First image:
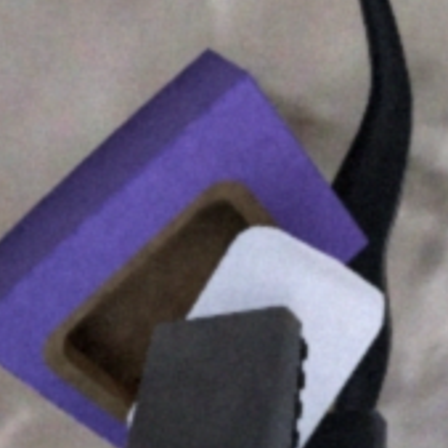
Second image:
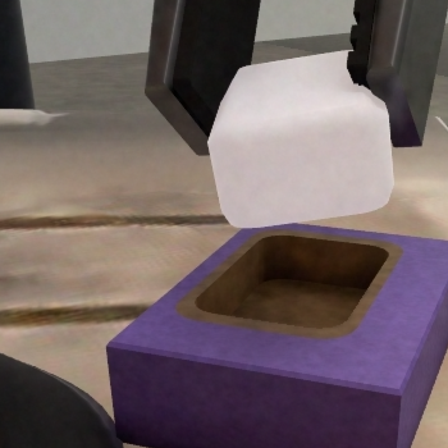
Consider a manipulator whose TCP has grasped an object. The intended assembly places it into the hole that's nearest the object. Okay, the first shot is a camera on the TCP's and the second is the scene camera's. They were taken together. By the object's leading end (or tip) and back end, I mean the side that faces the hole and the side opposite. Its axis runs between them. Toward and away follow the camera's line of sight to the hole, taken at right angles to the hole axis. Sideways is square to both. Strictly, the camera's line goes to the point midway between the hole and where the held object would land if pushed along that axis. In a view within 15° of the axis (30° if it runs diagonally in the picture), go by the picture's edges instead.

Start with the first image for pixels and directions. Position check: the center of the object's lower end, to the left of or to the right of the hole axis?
right
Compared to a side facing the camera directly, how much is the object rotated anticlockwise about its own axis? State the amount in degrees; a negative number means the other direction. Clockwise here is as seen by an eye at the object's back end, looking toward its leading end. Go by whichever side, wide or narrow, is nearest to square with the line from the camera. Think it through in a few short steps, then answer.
Across its leading end, its midline runs from (170, 438) to (294, 240)
Square to the camera, that would run from (147, 428) to (312, 255)
So it's rolled about 17° anticlockwise
=> 17
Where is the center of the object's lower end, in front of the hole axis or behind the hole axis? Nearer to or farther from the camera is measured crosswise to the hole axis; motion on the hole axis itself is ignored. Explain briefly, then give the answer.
The first image: leading end at (230, 342), hole at (179, 311)
The second image: leading end at (309, 181), hole at (298, 275)
Let g be the gap along the axis, d the offset away from the first image's camera, and s the offset to the right in the first image
s ≈ 3.9 mm
In the first image it looks 8.7 mm out along the axis: 0.62 g + 0.78 d - 0.02 s = 8.7
In the second image it looks 15.4 mm out along the axis: 0.93 g + 0.16 d - 0.34 s = 15.4
Solving: g = 18.6 mm, d = -3.5 mm
=> in front
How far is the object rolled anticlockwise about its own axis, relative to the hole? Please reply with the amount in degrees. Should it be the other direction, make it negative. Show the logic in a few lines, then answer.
Across its leading end, its midline runs from (170, 438) to (294, 240)
Matched to the hole, that would run from (148, 429) to (312, 255)
So it's rolled about 17° anticlockwise
=> 17
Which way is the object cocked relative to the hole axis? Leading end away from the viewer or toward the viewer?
toward
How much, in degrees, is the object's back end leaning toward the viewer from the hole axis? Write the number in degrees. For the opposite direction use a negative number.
-7
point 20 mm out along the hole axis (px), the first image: (224, 374)
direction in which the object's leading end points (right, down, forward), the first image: [-0.58, -0.45, 0.68]
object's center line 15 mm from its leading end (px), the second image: (296, 88)
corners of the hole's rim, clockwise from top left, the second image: (184, 309), (267, 232), (394, 247), (339, 332)
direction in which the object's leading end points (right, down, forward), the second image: [0.15, 0.82, 0.56]
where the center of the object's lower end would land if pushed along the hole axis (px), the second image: (306, 286)
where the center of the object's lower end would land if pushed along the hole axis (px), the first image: (188, 286)
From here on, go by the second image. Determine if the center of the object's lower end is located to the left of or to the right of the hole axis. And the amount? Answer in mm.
right, 1.6 mm
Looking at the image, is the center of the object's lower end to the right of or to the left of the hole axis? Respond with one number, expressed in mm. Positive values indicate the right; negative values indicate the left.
1.6
